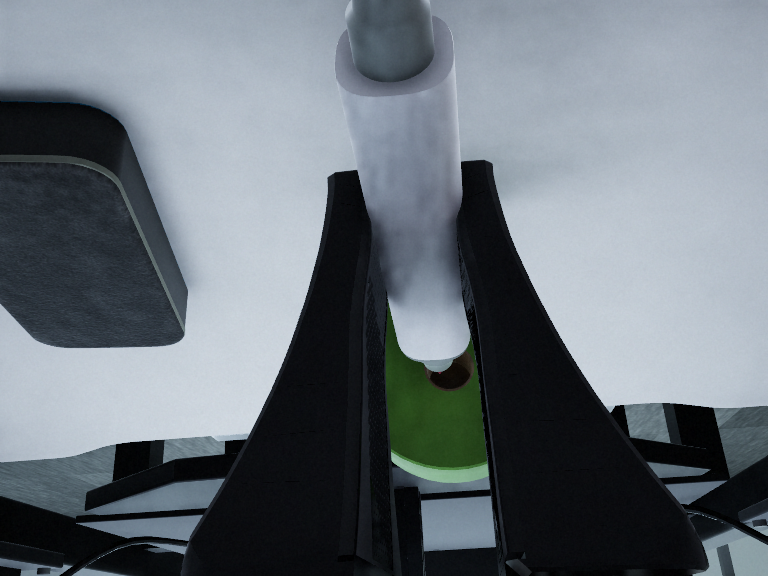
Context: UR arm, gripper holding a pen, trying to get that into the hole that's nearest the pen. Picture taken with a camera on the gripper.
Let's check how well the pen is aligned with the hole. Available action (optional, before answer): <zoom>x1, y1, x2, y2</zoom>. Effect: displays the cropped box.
<zoom>390, 330, 500, 440</zoom>
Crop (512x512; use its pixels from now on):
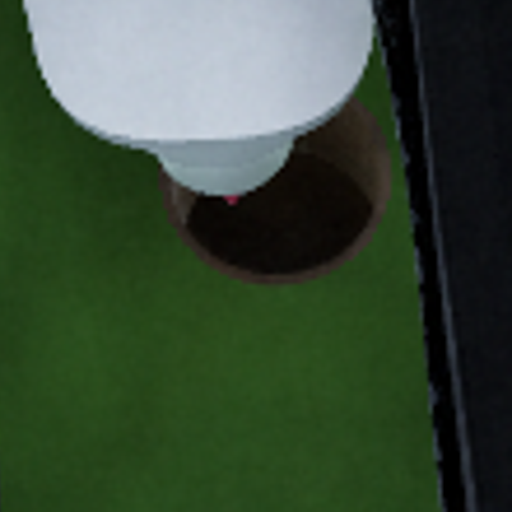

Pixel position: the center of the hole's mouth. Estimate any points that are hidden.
(275, 174)

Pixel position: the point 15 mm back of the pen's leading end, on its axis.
(214, 69)

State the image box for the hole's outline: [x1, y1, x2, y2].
[170, 76, 380, 274]

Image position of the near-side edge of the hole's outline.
(287, 274)

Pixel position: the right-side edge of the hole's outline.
(379, 162)

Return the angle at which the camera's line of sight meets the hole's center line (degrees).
19

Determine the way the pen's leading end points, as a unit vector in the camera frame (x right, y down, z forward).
[0.12, 0.52, 0.84]

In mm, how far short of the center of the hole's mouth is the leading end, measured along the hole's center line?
1.5 mm

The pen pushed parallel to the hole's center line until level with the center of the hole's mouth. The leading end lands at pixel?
(234, 207)

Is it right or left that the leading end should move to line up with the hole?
Right

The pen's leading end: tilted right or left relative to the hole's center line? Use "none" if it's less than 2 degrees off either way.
none

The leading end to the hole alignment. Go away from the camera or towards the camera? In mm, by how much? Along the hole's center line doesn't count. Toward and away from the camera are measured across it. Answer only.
1.6 mm away

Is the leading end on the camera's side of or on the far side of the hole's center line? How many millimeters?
1.6 mm to the camera's side

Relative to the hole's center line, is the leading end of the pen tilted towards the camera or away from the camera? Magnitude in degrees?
7 degrees towards

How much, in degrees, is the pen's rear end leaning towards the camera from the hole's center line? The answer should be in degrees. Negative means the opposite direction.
-7

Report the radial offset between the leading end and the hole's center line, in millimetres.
2.9
